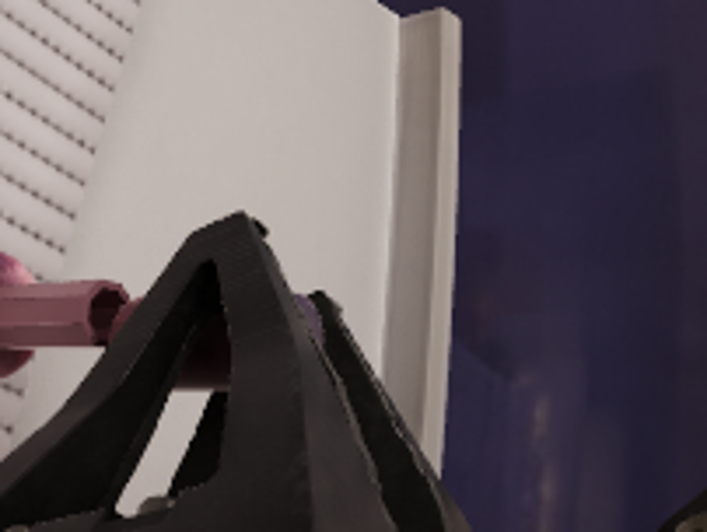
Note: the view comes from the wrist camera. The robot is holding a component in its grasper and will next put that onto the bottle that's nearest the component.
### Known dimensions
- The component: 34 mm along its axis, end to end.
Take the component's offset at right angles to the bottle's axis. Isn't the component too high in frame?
No
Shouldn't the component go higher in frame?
Yes
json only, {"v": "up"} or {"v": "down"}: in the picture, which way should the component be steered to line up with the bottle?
{"v": "up"}
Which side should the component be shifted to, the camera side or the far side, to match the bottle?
The camera side, 3 mm.
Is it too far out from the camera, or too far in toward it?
Too far out from the camera, 3 mm.
